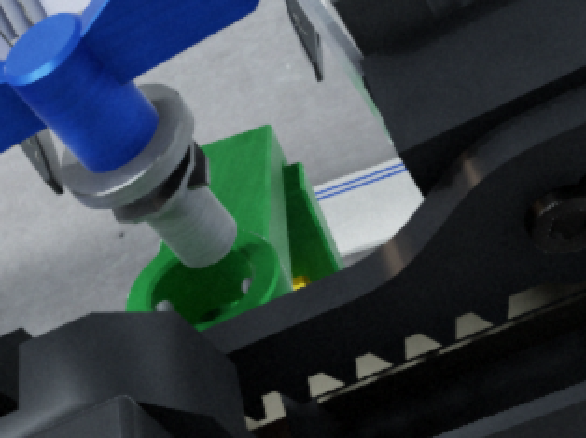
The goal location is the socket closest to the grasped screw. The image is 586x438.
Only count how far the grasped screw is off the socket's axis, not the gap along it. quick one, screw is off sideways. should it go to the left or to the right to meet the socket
to the left
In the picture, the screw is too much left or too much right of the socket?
Too much right
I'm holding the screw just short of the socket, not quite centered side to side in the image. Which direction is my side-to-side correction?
Leftward.
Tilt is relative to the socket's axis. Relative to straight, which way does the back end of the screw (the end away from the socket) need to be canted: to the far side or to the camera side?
Far side
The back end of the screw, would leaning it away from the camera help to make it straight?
Yes
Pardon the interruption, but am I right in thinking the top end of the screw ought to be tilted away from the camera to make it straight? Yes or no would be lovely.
Yes
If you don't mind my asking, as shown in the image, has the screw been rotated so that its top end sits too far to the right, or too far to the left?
Its top end sits 11° too far to the left.
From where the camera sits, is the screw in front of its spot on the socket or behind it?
behind
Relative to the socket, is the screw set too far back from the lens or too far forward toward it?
Too far back from the lens, 1.3 mm.
